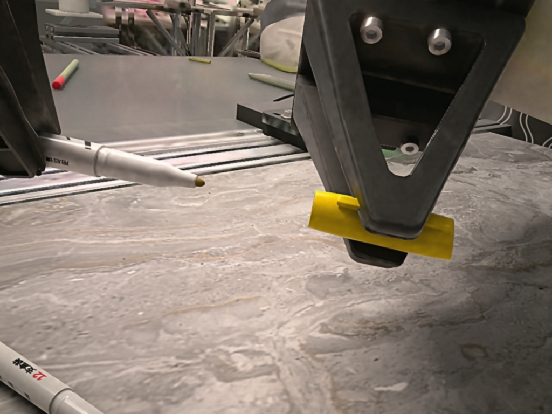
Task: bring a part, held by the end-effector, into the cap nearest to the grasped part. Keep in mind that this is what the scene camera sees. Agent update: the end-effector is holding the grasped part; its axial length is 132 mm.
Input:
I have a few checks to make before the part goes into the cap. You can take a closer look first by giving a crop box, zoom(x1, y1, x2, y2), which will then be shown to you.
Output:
zoom(90, 50, 360, 320)
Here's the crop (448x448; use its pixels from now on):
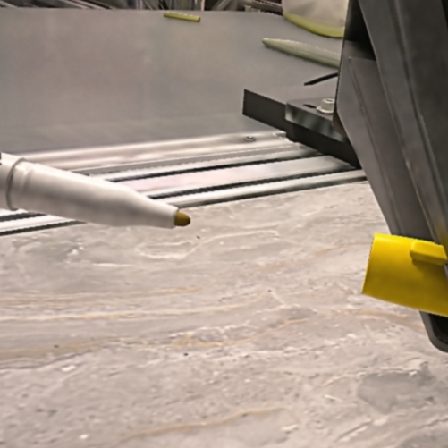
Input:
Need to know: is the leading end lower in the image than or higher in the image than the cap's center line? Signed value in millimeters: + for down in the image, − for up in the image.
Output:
-1
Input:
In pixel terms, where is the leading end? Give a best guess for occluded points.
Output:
(190, 221)
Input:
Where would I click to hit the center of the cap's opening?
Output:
(367, 263)
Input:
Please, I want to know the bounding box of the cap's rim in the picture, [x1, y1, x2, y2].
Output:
[362, 236, 373, 290]
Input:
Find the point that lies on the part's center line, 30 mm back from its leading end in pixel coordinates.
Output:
(31, 187)
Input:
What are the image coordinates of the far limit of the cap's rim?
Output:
(367, 263)
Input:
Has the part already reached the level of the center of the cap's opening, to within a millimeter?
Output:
No
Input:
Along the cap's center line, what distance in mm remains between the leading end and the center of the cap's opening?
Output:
32 mm
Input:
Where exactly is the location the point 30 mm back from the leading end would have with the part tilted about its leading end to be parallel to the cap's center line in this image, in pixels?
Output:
(30, 186)
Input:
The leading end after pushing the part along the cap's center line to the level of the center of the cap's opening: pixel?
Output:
(368, 260)
